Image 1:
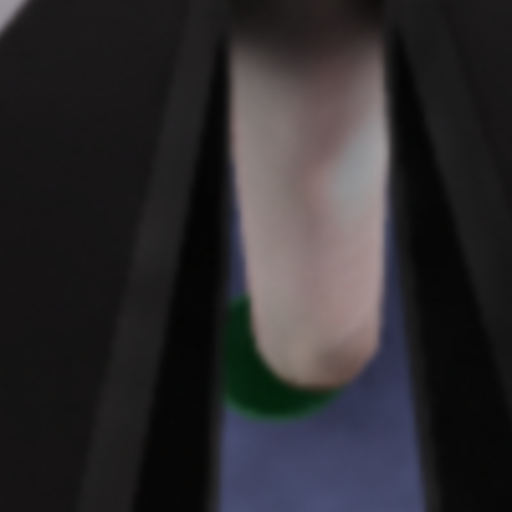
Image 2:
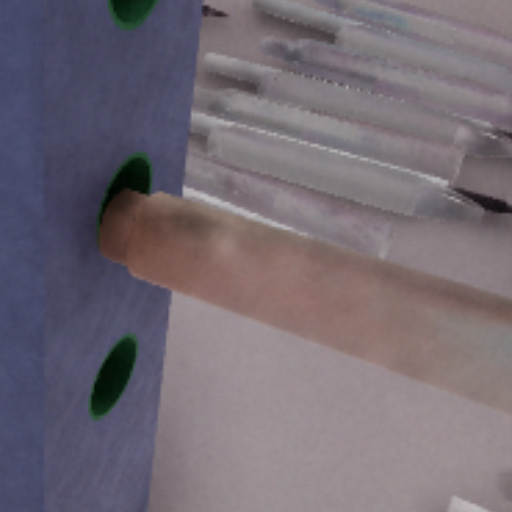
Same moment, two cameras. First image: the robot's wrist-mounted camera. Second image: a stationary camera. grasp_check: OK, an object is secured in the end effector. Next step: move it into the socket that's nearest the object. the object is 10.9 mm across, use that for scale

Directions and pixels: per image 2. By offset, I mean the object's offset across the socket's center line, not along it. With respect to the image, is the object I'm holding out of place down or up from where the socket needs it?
down
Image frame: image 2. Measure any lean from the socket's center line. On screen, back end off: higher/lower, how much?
Higher, 3°
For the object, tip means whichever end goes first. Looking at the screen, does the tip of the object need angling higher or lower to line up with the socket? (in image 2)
Higher
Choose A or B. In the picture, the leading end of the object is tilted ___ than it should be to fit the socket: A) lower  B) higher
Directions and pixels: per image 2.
A
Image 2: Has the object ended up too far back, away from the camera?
No
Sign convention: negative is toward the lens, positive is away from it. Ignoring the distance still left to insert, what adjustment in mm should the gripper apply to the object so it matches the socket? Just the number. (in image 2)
2.4
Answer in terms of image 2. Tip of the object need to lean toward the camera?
Yes
